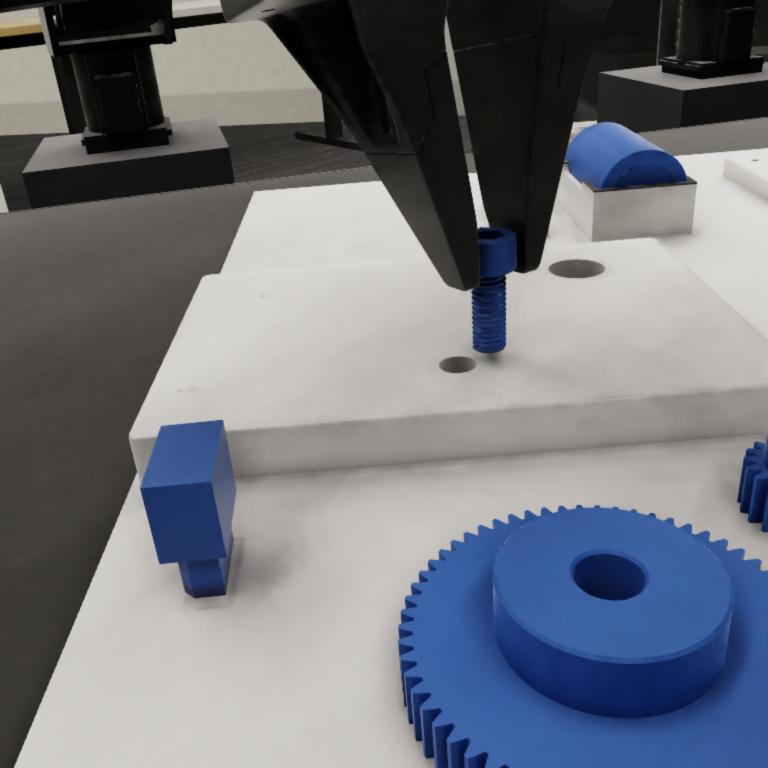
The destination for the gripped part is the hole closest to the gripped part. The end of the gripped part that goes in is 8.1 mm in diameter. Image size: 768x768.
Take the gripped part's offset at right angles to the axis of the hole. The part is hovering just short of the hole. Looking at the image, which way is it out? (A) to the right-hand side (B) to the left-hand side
A
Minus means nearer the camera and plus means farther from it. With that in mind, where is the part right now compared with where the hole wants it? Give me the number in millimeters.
+3 mm
